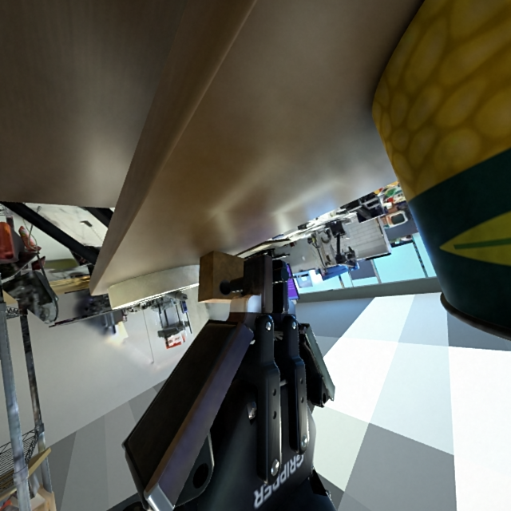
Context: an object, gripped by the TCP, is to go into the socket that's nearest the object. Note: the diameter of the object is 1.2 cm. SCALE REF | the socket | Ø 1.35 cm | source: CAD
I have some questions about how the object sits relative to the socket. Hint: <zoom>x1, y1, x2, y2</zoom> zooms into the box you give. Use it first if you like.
<zoom>190, 220, 290, 320</zoom>
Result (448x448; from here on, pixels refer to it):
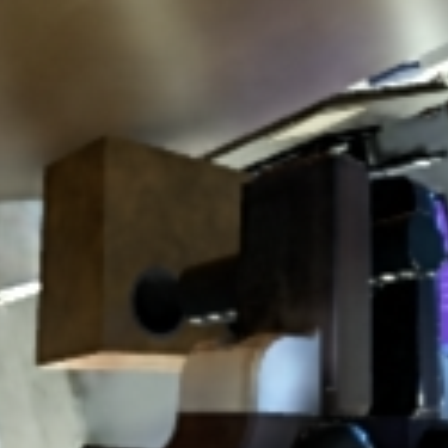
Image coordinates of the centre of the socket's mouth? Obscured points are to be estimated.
(159, 302)
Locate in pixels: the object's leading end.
(200, 293)
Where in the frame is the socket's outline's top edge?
(152, 272)
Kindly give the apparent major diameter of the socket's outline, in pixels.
63 px
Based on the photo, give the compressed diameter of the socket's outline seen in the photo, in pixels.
49 px
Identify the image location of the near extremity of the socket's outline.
(135, 309)
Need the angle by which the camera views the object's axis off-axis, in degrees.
38°
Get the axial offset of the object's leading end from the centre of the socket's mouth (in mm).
22.0 mm
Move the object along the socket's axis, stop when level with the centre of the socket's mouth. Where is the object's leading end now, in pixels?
(132, 311)
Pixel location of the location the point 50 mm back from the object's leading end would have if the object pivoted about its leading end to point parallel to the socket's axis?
(414, 236)
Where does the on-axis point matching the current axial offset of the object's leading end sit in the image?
(228, 284)
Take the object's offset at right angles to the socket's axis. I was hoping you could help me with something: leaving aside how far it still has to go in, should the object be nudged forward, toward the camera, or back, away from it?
back
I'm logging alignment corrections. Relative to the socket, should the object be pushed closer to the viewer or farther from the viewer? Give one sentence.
It should be pushed farther from the viewer.
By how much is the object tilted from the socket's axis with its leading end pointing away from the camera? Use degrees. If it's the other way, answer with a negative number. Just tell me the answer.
+4
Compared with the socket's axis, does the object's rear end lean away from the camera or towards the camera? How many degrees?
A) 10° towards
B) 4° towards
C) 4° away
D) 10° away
B
